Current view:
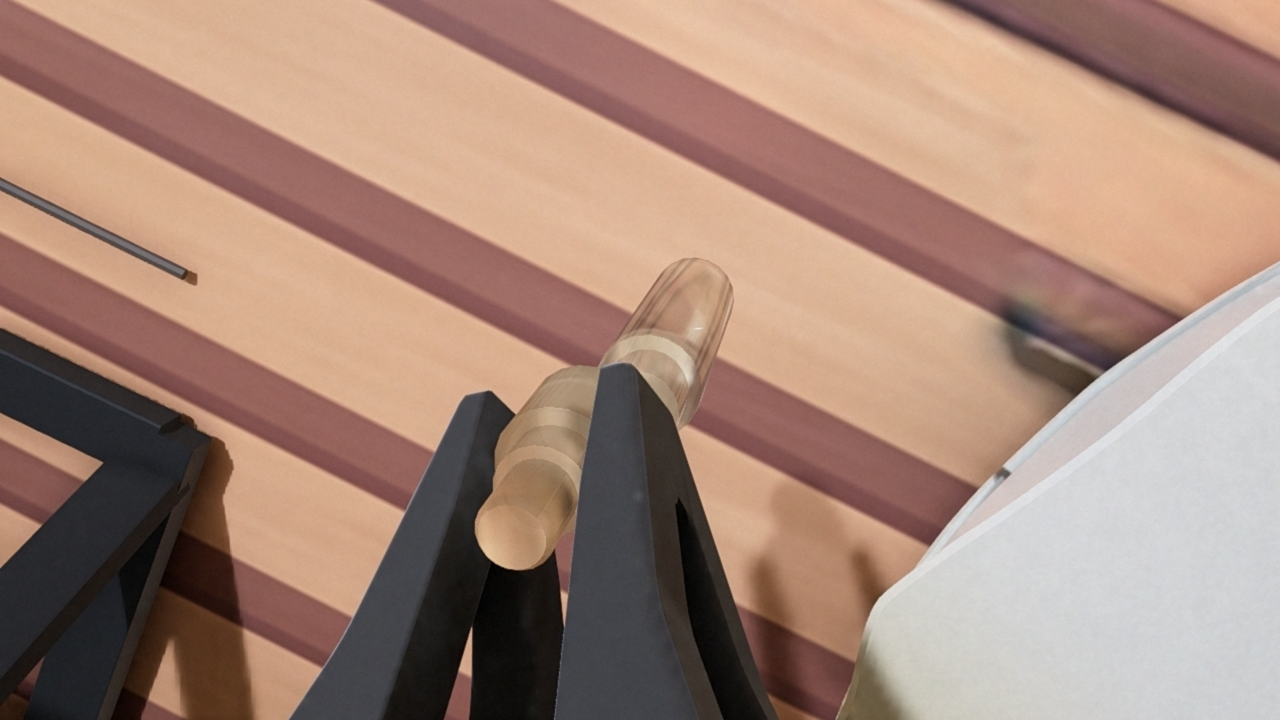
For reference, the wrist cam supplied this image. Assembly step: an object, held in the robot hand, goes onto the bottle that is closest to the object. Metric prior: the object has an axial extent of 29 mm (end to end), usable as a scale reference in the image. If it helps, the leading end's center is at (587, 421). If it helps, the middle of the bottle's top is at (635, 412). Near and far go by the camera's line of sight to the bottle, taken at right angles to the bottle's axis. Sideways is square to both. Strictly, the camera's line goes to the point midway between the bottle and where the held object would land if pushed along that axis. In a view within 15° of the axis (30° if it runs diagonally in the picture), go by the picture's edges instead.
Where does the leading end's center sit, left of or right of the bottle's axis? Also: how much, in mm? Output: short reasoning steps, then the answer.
Leading end at (587, 421), bottle at (635, 412)
Gap along the axis ≈ 6.4 mm
Pushed straight on, it lands at (597, 406)
Its miss has a component of 36.4 px left
Scale that way ≈ 8.31 px/mm
Offset = 36.4 / 8.31 = 4.4 mm
Final answer: 4.4 mm left
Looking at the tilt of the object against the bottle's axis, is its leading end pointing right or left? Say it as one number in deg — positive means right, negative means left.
+1
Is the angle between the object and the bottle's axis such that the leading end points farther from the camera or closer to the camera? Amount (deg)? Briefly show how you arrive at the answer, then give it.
If it were straight, the object would be seen about 21° from end-on
It's seen about 27° from end-on
Its rear end leans 27 - 21 = 6° farther from the camera, so its leading end points closer to the camera
Final answer: 6° closer
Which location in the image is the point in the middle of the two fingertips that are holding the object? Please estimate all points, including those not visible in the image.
(567, 397)
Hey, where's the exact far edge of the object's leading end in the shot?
(560, 468)
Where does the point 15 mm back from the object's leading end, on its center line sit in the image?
(551, 476)
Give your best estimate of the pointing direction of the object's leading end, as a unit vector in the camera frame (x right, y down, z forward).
[0.21, -0.33, 0.92]
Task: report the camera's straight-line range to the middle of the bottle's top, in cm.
15.1 cm
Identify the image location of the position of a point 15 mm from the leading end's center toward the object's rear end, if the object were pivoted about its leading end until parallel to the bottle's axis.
(559, 465)
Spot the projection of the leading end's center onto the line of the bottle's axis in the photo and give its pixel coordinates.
(627, 428)
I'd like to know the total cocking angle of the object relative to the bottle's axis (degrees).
6
